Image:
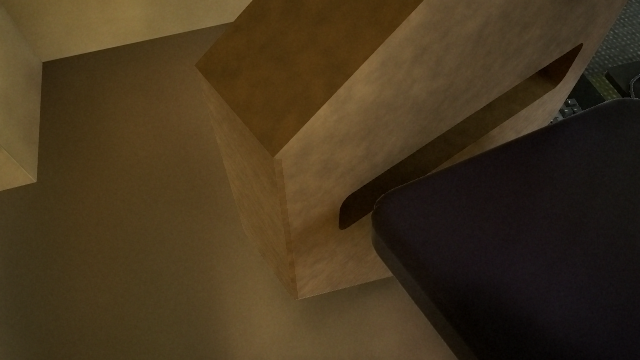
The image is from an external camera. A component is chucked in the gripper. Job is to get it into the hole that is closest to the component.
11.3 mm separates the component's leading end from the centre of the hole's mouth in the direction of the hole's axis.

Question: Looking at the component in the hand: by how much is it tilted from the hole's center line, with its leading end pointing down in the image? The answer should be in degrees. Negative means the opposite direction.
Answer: +2
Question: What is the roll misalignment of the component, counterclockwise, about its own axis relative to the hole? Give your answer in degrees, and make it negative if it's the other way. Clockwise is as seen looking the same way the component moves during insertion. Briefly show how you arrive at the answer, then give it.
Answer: Across its leading end, its midline runs from (497, 172) to (506, 137)
Matched to the hole, that would run from (498, 172) to (504, 137)
So it's rolled about 4° clockwise
Answer: -4
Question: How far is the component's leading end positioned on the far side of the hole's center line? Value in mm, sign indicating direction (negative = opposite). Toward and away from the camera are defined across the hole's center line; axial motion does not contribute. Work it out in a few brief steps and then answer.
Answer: Leading end at (501, 155), hole at (470, 130)
Gap along the axis ≈ 11.3 mm
Pushed straight in, it lands at (468, 128)
Its miss has a component of 3.1 px closer to the camera
Scale that way ≈ 1.19 px/mm
Offset = 3.1 / 1.19 = 2.6 mm
Answer: -2.6
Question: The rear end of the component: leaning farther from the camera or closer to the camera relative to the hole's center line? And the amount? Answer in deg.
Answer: 18° closer
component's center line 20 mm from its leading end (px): (565, 203)
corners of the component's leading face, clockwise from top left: (371, 190), (617, 92), (603, 128), (371, 226)
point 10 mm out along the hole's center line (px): (499, 154)
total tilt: 18°
